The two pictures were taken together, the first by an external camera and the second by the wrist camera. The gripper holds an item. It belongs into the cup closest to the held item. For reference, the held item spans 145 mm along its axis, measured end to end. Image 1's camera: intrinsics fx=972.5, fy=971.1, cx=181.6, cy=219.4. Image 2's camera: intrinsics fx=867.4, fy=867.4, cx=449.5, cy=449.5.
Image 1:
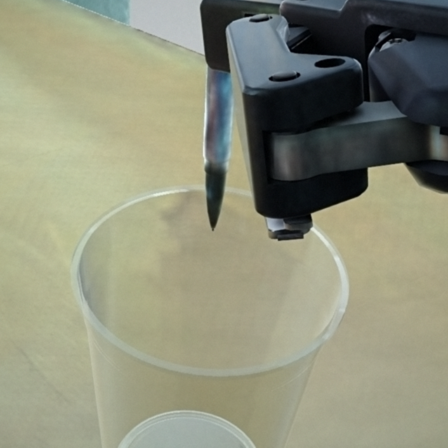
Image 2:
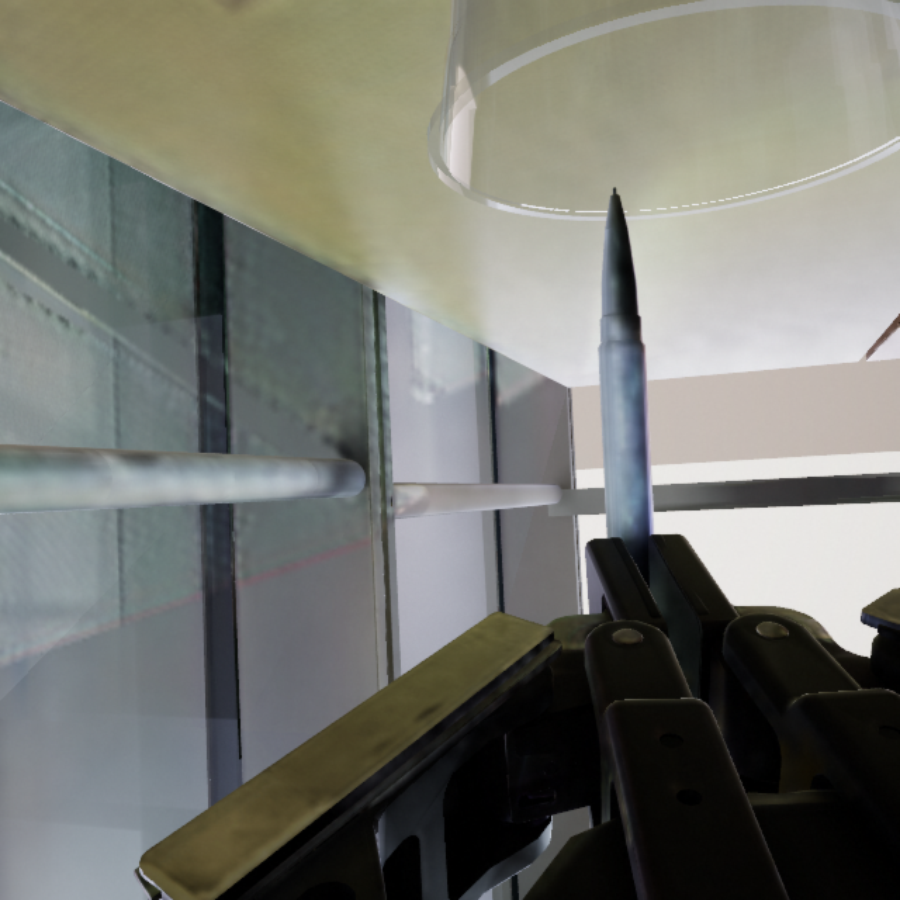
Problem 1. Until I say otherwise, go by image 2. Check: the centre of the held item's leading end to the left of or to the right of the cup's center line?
Left

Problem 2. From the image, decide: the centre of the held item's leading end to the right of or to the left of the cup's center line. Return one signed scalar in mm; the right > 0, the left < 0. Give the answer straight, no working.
-12.5

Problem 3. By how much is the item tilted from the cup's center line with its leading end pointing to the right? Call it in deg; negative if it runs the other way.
1

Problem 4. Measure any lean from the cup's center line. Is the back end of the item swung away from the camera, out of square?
Yes

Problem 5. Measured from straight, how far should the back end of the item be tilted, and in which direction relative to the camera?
3°, toward the camera

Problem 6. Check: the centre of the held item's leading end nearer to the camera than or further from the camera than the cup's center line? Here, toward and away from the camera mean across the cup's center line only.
Further
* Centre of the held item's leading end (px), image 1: [212, 230]
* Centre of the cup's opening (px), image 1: [210, 270]
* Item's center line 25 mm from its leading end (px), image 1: [216, 169]
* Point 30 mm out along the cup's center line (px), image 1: [217, 199]
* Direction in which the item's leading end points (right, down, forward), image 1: [-0.03, 0.79, 0.61]
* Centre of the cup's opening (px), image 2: [680, 139]
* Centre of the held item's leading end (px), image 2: [614, 188]
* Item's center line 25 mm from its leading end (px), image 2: [620, 318]
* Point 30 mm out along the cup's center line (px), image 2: [692, 305]
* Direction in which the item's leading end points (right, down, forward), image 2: [-0.04, -1.00, -0.01]
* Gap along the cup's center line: 4.2 mm
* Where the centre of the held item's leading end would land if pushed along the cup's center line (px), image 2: [613, 166]
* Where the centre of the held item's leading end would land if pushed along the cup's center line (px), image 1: [212, 239]

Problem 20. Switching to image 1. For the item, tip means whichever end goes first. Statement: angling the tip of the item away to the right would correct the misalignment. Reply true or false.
false
